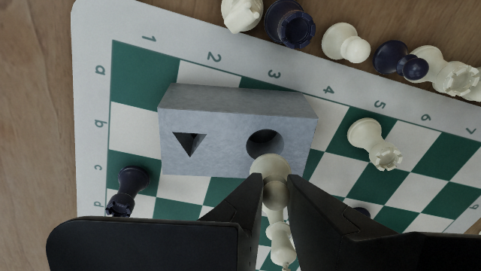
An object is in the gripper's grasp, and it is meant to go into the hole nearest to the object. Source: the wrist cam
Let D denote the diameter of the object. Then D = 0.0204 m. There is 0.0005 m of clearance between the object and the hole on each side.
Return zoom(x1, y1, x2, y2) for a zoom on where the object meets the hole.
zoom(200, 100, 370, 270)
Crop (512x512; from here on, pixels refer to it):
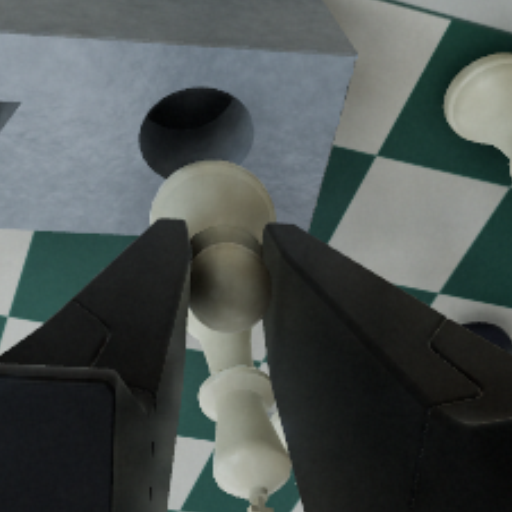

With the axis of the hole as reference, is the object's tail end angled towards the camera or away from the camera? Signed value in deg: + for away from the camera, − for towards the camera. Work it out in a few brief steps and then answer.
If it were straight, the object would be seen about 40° from end-on
It's seen about 21° from end-on
Its tail end leans 40 - 21 = 19° towards the camera, so its leading end points away from the camera
Answer: -19

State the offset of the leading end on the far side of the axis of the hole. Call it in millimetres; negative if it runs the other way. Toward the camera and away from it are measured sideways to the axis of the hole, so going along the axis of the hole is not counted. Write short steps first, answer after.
Leading end at (211, 217), hole at (196, 137)
Gap along the axis ≈ 18.7 mm
Pushed straight in, it lands at (197, 154)
Its miss has a component of 16.3 px away from the camera
Scale that way ≈ 4.43 px/mm
Offset = 16.3 / 4.43 = 3.7 mm
Answer: 3.7
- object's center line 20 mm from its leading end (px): (223, 266)
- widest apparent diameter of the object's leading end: 123 px
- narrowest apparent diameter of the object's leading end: 116 px
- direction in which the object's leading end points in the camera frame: [0.03, -0.21, 0.98]
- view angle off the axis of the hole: 34°
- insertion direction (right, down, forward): [-0.04, -0.51, 0.86]
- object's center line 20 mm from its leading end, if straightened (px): (231, 305)
